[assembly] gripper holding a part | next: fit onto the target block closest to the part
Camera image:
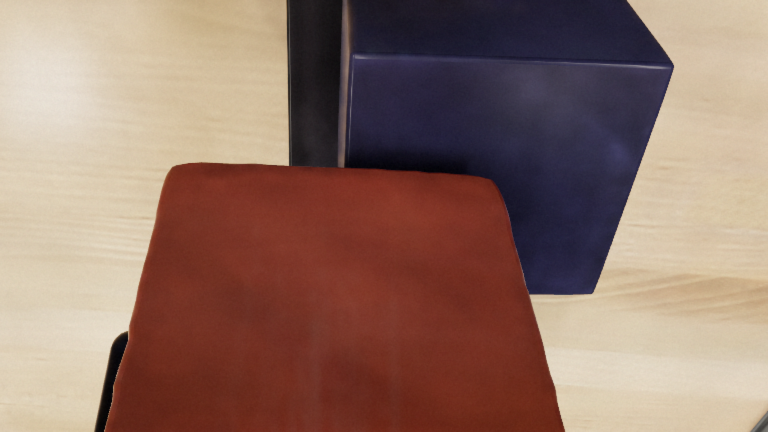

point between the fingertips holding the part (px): [331, 344]
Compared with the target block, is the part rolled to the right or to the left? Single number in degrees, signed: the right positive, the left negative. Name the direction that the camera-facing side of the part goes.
1
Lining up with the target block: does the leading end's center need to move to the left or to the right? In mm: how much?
29.2 mm right
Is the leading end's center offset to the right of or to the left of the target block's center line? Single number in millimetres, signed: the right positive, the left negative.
-29.2
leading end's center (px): [328, 276]
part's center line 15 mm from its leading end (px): [329, 346]
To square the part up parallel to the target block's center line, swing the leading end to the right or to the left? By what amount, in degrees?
0 degrees
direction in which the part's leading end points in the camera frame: [-0.06, -0.69, 0.72]
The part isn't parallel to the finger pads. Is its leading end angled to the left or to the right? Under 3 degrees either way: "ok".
ok
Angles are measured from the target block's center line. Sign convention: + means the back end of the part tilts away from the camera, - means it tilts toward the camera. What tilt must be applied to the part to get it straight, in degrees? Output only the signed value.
-4
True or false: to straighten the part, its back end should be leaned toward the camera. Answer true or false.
true
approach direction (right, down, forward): [-0.06, -0.64, 0.77]
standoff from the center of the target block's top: 3.8 mm
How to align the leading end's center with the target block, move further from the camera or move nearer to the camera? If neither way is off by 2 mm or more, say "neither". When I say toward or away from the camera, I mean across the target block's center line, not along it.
nearer
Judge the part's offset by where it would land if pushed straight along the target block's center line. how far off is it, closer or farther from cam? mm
farther, 11.1 mm
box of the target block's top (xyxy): [338, 53, 679, 297]
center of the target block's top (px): [490, 193]
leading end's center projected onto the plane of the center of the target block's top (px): [328, 261]
